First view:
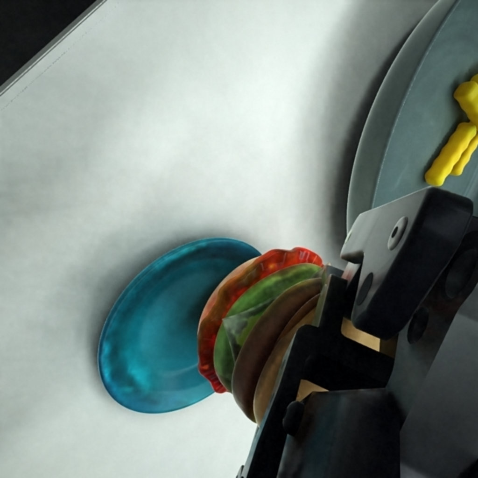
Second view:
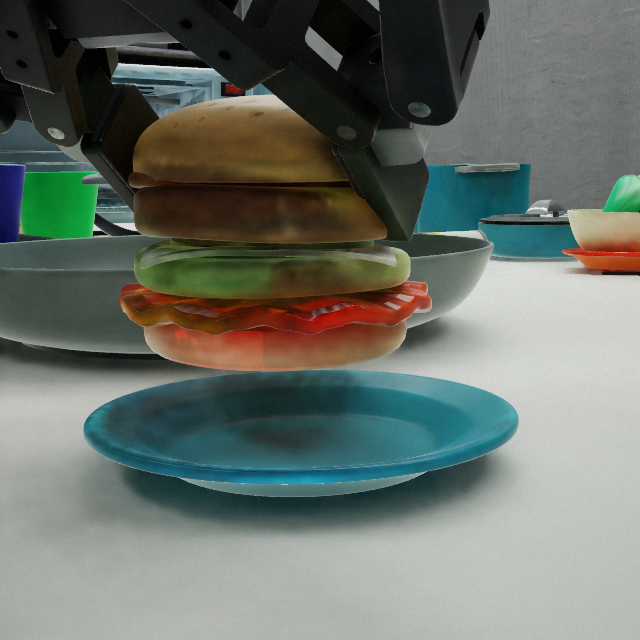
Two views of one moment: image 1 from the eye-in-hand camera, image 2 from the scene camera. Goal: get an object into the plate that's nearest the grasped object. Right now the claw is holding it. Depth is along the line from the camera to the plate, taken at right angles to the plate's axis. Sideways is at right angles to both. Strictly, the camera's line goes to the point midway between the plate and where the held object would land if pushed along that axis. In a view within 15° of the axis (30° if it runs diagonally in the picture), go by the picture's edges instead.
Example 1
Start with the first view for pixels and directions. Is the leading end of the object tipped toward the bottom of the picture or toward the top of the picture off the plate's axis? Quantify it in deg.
1 deg up
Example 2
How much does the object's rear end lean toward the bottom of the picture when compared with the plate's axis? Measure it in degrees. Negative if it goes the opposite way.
1
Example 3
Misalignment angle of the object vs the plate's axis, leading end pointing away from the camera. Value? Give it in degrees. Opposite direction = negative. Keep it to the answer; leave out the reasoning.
-1
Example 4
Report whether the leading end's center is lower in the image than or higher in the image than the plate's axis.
higher
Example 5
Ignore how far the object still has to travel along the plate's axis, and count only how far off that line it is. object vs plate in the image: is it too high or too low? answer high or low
high
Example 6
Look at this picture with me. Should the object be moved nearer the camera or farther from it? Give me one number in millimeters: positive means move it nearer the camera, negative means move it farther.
+5.4 mm
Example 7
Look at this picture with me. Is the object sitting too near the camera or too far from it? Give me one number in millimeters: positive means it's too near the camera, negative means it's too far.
-5.4 mm
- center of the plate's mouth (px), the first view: (201, 330)
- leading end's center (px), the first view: (250, 309)
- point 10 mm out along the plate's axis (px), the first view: (212, 342)
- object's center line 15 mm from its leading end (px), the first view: (269, 326)
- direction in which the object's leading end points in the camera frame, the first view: [-0.58, -0.38, 0.72]
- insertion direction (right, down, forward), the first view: [-0.58, -0.36, 0.73]
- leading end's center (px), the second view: (273, 350)
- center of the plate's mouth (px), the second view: (301, 409)
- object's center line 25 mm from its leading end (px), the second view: (273, 252)
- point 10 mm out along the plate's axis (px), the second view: (300, 367)
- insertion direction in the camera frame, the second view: [0.02, 0.99, 0.14]
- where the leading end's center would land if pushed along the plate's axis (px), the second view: (274, 388)
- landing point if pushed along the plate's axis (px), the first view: (239, 300)
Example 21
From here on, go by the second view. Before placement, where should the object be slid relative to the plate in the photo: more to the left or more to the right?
It should be slid more to the right.
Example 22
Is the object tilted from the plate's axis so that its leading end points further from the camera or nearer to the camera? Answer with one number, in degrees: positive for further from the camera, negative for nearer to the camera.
0
